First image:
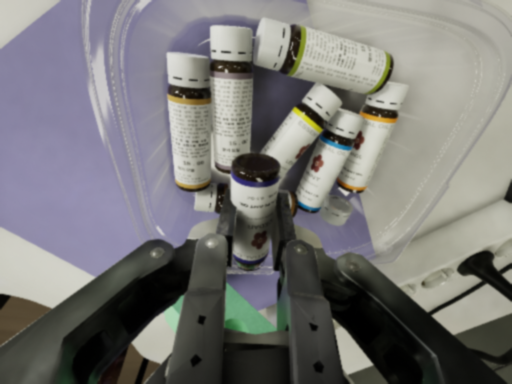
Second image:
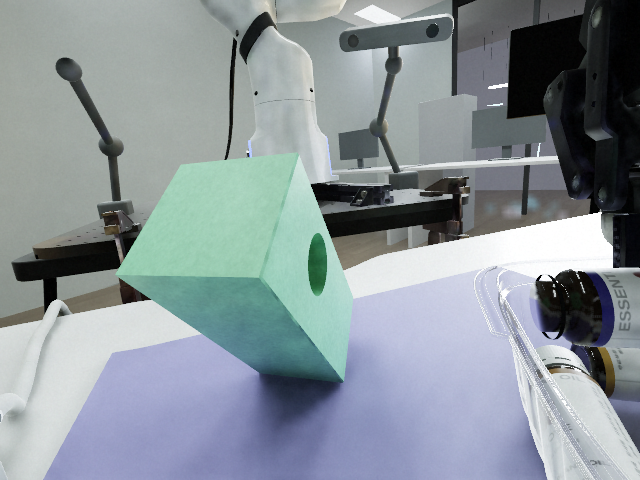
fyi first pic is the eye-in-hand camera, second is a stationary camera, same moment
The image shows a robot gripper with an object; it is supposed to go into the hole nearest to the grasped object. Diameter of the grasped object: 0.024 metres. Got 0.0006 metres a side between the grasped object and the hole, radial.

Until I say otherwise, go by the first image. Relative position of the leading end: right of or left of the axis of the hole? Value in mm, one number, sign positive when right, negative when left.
2.0

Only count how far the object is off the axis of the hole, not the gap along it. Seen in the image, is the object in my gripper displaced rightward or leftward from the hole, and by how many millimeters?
Rightward, 2.0 mm

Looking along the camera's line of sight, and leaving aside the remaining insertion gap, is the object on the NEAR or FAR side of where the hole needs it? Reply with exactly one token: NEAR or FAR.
FAR

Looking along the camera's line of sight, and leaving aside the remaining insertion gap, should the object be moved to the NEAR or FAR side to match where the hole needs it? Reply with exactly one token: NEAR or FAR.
NEAR

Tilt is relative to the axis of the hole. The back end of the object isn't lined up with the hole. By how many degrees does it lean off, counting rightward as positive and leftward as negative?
-4°

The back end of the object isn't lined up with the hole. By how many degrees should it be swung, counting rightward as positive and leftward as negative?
+4°

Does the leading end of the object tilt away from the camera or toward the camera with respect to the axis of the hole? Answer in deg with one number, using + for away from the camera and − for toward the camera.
1

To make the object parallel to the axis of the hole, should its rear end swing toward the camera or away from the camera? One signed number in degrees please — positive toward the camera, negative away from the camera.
-1
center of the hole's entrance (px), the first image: [233, 334]
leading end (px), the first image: [248, 259]
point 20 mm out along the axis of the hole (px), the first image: [235, 322]
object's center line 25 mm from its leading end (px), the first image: [251, 231]
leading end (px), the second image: [539, 306]
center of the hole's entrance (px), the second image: [318, 264]
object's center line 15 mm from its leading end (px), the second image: [593, 306]
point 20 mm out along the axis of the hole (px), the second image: [368, 264]
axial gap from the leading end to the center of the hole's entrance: 75.3 mm
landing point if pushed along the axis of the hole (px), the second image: [317, 297]
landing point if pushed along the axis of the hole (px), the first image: [238, 318]
